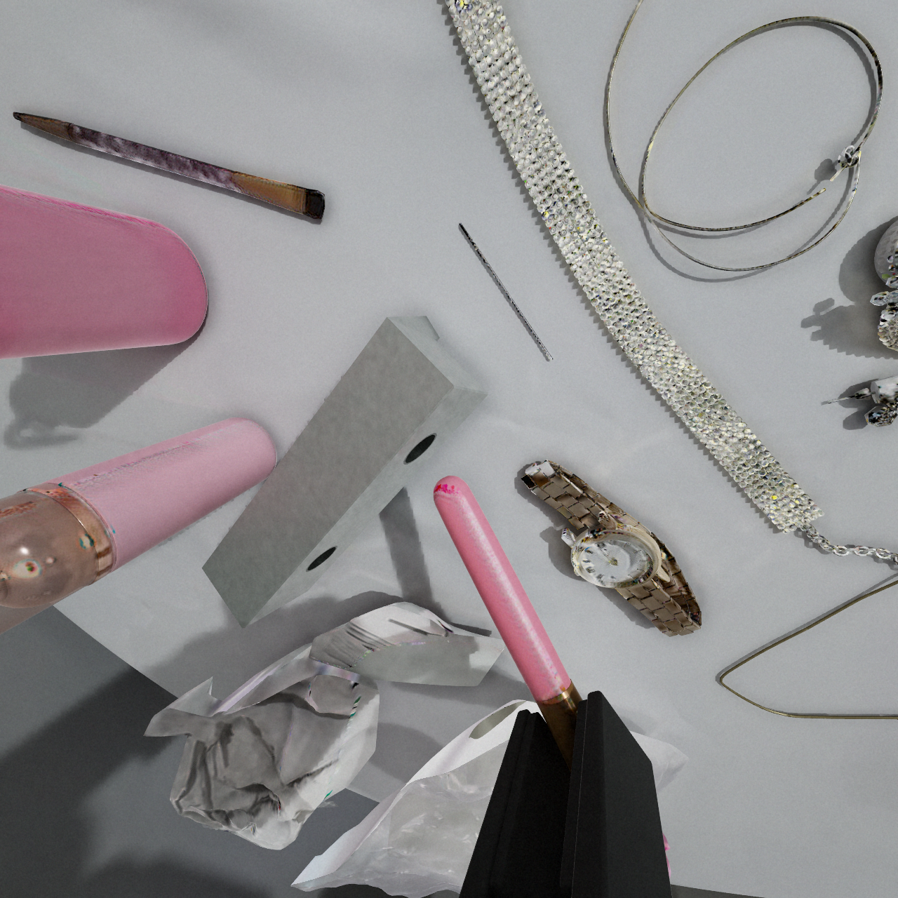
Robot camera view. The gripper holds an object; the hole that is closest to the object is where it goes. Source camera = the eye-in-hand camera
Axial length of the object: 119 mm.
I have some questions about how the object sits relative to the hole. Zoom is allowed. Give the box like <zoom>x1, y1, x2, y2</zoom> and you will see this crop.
<zoom>360, 370, 610, 620</zoom>
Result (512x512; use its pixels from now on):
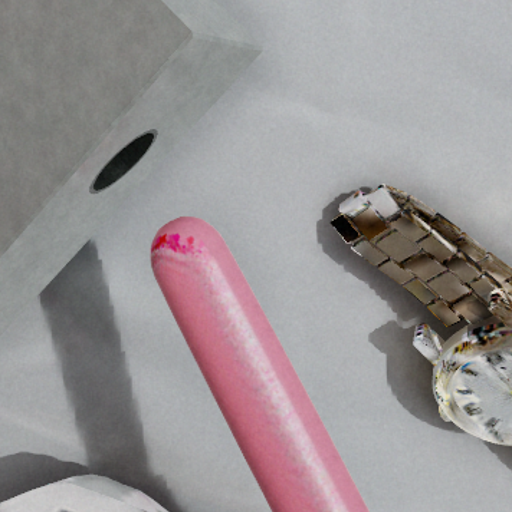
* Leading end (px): x=169, y=221
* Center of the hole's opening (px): x=123, y=162
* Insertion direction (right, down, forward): [-0.66, -0.72, 0.21]
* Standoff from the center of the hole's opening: 13 mm
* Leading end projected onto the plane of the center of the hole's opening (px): x=117, y=163
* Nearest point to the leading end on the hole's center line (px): x=175, y=218

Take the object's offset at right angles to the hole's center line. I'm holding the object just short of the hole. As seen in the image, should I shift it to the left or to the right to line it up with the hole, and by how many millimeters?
To the right, 1 mm

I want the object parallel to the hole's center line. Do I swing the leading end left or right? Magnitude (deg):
Left, 14°

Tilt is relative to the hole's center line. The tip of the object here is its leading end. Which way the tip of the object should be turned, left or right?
It should be turned to the left.

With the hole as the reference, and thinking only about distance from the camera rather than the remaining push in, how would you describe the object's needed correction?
Further from the camera
